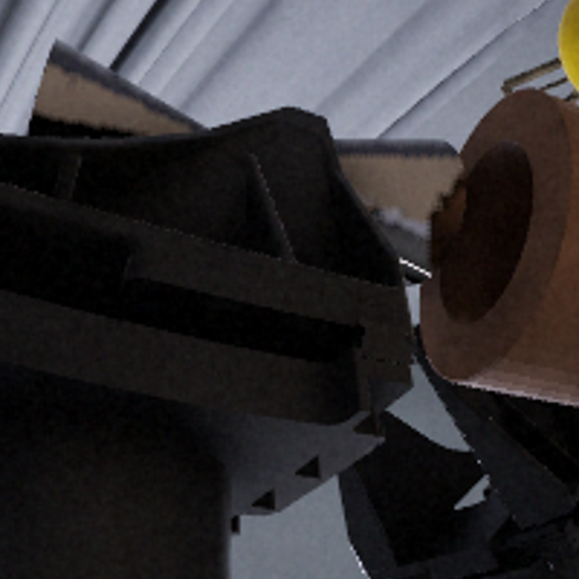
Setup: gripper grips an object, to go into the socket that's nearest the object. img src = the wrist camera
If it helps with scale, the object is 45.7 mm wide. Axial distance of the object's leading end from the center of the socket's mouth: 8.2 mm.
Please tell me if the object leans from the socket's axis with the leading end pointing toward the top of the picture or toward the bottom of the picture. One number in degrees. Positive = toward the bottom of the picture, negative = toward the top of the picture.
-1.6
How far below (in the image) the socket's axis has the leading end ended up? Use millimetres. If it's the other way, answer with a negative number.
-0.4
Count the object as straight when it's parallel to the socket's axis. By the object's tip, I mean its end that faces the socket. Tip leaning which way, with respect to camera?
Away from the camera.
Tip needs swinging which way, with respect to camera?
Toward the camera.
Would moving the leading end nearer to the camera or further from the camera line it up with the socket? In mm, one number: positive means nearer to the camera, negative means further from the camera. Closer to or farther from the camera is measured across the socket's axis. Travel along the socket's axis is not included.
+29.2
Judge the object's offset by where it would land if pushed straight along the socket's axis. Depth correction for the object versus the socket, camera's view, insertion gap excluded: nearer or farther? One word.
nearer
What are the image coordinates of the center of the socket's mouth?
(481, 231)
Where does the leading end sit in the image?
(420, 211)
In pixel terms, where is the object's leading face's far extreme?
(386, 201)
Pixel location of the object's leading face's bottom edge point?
(400, 283)
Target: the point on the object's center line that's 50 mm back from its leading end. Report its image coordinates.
(269, 172)
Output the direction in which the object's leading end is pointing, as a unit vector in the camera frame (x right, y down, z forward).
[0.90, 0.23, 0.37]
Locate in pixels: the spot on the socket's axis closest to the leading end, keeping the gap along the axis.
(454, 223)
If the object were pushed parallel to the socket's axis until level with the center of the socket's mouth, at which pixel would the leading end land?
(444, 218)
